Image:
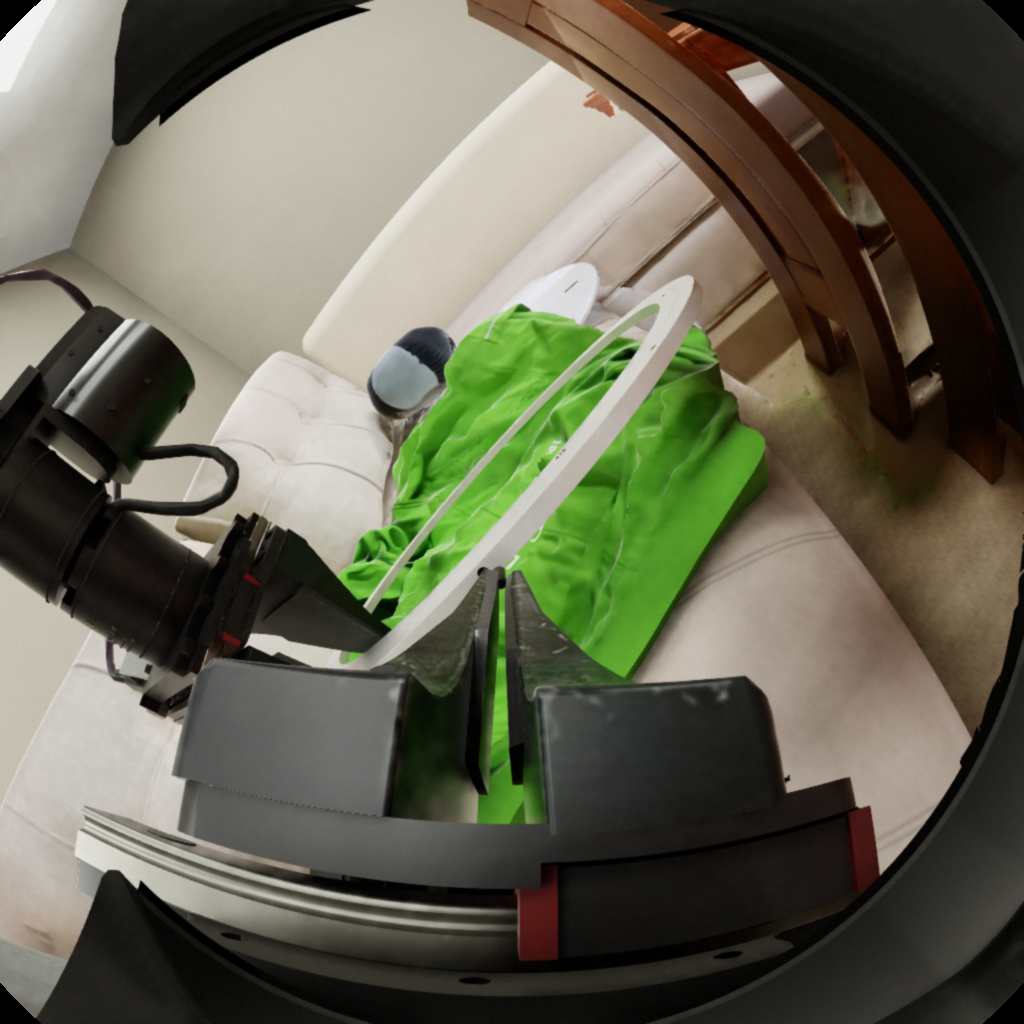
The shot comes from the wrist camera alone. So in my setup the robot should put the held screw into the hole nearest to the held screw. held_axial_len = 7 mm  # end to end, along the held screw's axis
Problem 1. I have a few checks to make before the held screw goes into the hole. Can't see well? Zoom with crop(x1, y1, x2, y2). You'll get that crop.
crop(450, 500, 550, 600)
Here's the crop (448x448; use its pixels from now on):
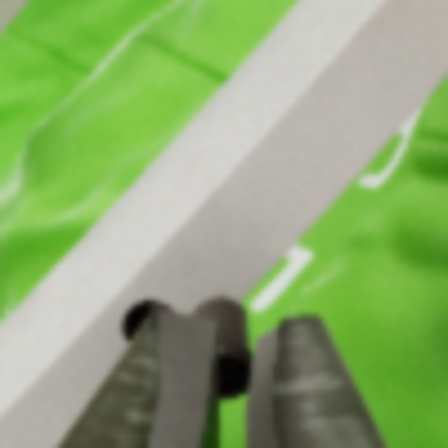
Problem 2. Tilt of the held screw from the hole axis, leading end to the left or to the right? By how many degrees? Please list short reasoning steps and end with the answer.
Leading end at [219, 319]
10 mm back along its center line: [224, 404]
If it were straight, that would be at [220, 370]
The difference has a component of 5.6 px to the right
At about 14.33 px/mm, that's 5.6 / 14.33 = 0.4 mm
Its rear end leans asin(0.4 / 10) = 2° that way, so its leading end points to the left
So: 2 deg left
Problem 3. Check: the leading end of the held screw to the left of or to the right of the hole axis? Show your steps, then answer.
Leading end at [219, 319], hole at [151, 327]
Gap along the axis ≈ 5.5 mm
Pushed straight in, it lands at [219, 294]
Its miss has a component of 67.1 px to the right
Scale that way ≈ 13.07 px/mm
Offset = 67.1 / 13.07 = 5.1 mm
So: right
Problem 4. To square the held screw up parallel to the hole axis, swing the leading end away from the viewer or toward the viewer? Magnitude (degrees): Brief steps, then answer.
If it were straight, the held screw would be seen about 21° from end-on
It's seen about 37° from end-on
Its rear end leans 37 - 21 = 16° away from the viewer, so its leading end points toward the viewer
So: 16 deg away
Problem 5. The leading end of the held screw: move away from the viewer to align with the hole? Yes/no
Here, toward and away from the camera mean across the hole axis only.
yes
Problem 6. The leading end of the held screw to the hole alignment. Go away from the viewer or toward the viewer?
away
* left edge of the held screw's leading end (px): [191, 319]
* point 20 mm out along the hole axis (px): [142, 431]
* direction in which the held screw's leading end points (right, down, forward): [-0.05, -0.49, 0.87]
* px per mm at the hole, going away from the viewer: 12.1
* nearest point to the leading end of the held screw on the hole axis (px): [149, 353]
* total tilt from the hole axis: 16 deg
